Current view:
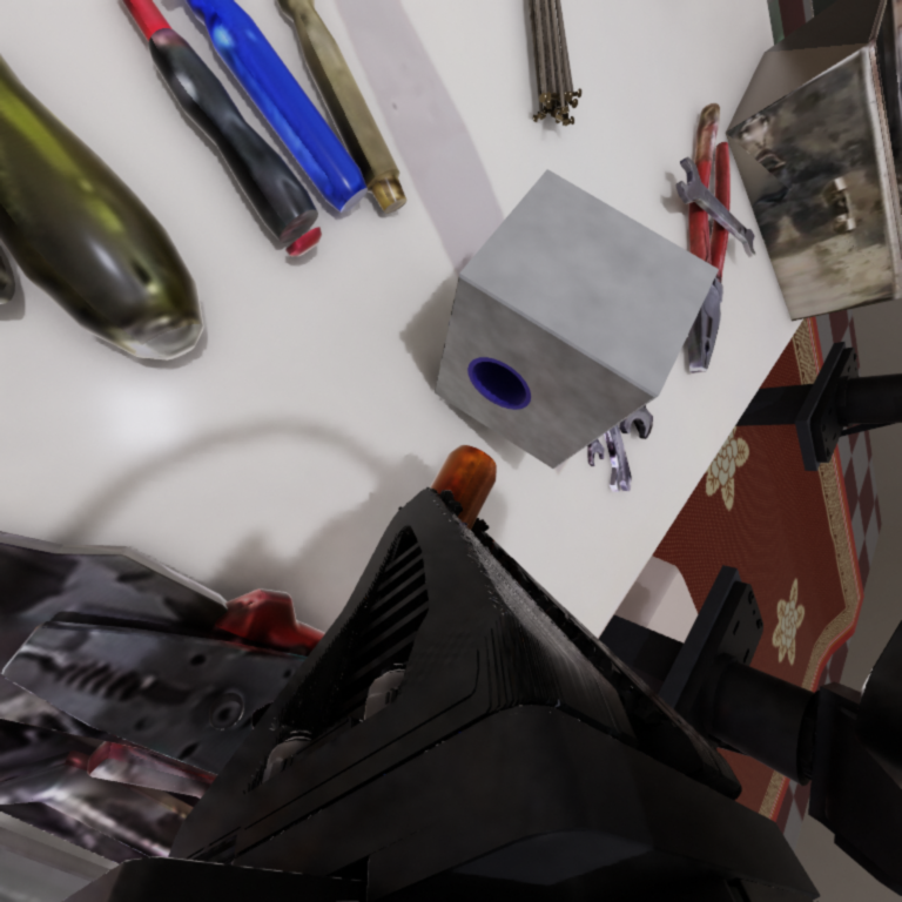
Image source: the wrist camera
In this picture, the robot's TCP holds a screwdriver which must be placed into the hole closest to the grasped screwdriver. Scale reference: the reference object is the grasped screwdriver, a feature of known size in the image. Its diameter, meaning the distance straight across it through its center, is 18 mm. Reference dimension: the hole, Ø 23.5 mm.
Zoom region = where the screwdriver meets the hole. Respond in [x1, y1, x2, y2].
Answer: [430, 310, 670, 550]
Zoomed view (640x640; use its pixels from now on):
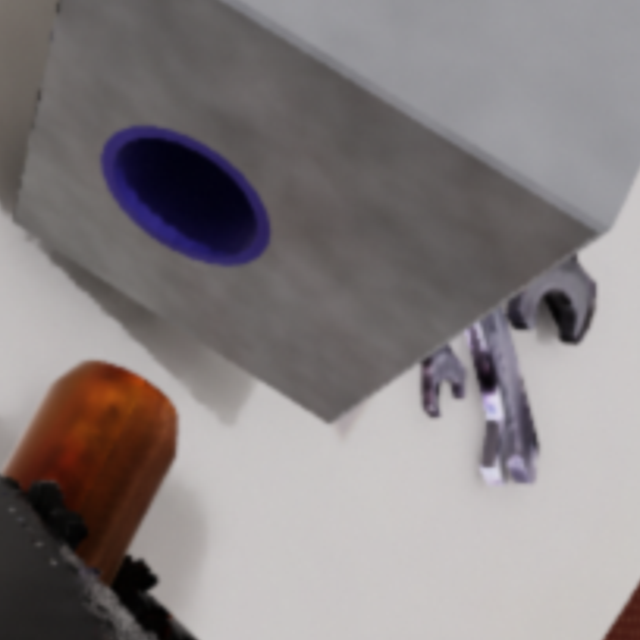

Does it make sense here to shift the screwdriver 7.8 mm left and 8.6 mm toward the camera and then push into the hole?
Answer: Not yet. That move goes the wrong way. Tilt the screwdriver's tail end 5° left and 2° away from the camera, pivoting on its leading end. Move the screwdriver 7.8 mm left and 8.6 mm away from the camera. Then slide it straight in.
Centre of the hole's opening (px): [183, 199]
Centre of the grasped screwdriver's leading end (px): [125, 395]
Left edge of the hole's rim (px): [113, 154]
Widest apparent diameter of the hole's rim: 164 px
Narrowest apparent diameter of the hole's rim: 90 px
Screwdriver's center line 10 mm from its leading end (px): [88, 464]
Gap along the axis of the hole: 32.7 mm
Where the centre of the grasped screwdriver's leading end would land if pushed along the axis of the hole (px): [250, 202]
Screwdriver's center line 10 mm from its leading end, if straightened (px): [82, 461]
